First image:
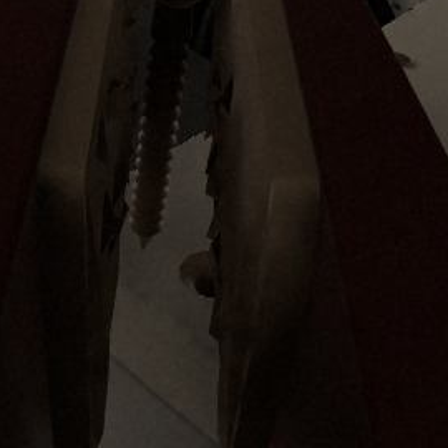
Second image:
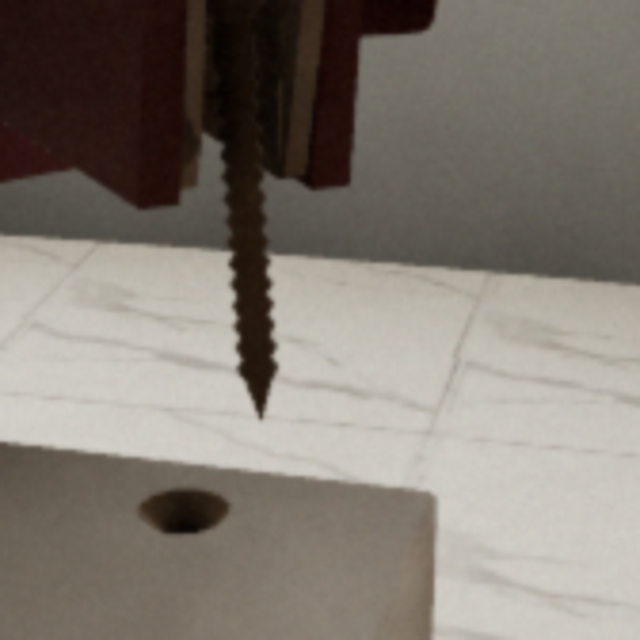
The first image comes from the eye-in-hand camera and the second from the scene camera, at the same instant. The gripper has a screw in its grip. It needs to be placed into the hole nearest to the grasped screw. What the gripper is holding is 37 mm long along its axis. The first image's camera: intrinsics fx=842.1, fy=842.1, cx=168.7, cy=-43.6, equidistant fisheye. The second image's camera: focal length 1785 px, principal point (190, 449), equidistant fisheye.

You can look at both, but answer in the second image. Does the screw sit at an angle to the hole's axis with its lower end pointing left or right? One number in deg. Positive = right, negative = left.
3
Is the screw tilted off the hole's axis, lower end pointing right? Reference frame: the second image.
yes
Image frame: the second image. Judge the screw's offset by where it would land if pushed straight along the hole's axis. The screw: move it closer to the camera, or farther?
Closer
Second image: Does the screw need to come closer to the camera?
Yes.
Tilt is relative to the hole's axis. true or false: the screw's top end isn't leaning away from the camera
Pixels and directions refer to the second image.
false
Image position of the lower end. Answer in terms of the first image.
(142, 251)
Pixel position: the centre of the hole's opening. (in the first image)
(212, 274)
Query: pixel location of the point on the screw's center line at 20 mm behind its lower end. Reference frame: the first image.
(159, 119)
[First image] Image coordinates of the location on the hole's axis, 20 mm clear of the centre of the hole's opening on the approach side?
(240, 139)
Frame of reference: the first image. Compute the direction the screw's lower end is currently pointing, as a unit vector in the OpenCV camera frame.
[-0.10, 0.84, 0.53]
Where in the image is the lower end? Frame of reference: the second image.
(261, 423)
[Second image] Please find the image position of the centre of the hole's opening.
(183, 511)
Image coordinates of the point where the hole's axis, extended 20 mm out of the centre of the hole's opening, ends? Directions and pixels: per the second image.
(173, 283)
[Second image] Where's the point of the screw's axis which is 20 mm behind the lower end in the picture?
(244, 189)
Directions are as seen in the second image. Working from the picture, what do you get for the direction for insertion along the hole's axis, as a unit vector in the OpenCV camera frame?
[0.04, 0.89, 0.45]
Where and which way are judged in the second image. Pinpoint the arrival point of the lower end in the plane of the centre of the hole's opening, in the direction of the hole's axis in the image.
(262, 476)
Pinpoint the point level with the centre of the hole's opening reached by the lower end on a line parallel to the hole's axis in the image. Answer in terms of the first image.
(138, 281)
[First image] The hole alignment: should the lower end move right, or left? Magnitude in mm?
right, 8.1 mm
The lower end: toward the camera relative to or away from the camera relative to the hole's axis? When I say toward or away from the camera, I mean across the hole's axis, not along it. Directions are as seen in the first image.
toward
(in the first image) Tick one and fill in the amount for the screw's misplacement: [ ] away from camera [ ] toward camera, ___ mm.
Toward camera, 3.0 mm
